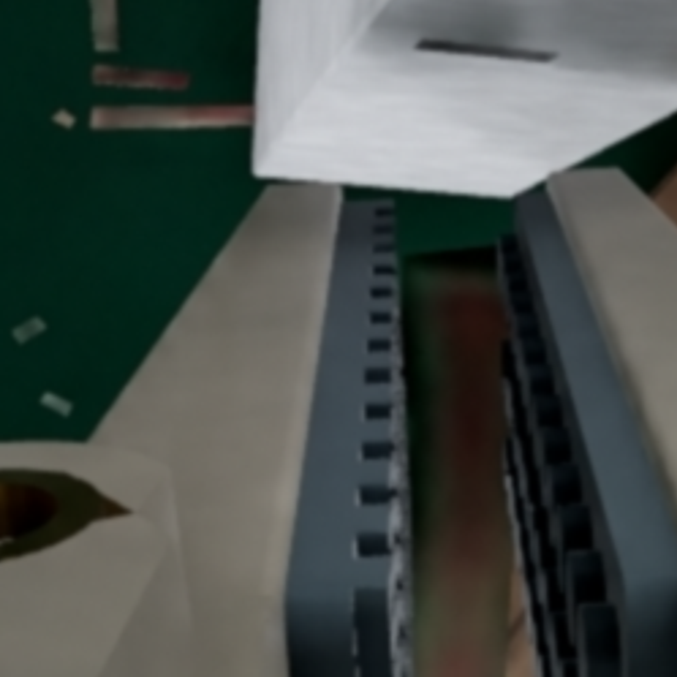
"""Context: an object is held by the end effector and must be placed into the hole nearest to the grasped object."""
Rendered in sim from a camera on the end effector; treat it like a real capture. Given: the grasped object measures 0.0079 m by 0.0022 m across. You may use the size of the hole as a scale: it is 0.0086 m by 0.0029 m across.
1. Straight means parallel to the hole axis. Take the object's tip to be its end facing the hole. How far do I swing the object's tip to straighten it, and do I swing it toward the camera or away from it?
6°, toward the camera

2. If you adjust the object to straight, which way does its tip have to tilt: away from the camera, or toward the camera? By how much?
Toward the camera, 6 degrees

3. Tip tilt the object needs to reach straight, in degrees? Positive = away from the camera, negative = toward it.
-6°
